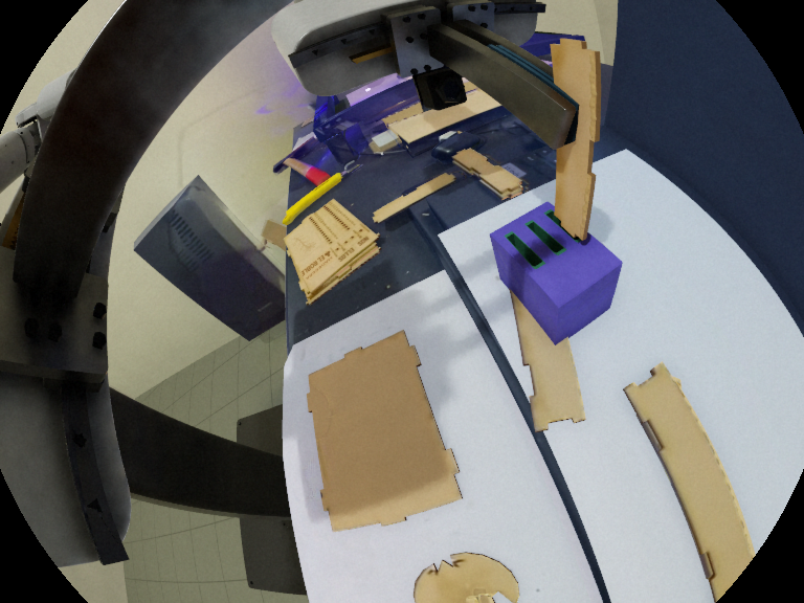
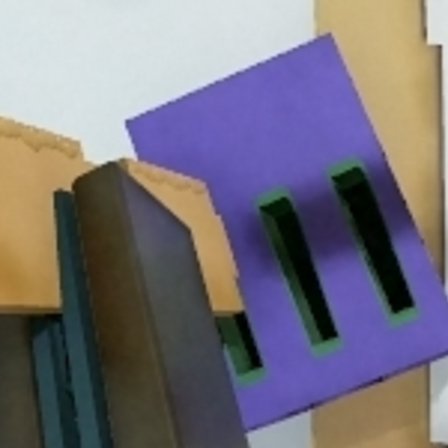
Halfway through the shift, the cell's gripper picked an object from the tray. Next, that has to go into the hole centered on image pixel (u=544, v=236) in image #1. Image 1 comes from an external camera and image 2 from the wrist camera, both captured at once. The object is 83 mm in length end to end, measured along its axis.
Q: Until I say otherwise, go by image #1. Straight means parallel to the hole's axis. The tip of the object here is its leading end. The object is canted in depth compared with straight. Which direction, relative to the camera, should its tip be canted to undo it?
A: Away from the camera
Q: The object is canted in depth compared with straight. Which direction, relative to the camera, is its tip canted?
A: Toward the camera
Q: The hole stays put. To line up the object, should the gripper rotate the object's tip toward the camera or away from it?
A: Rotate the tip 3.9° away from the camera.
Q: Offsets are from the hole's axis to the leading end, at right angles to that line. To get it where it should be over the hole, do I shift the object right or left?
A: left
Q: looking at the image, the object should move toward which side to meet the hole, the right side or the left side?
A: the left side
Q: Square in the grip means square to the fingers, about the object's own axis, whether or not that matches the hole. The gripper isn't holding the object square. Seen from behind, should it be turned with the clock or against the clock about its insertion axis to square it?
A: It should be turned against the clock.
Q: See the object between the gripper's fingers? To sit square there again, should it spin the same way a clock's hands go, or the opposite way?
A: It should spin the opposite way to a clock's hands, by 4.5°.
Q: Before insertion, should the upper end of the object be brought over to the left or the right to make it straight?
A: left
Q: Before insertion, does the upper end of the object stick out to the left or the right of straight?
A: right
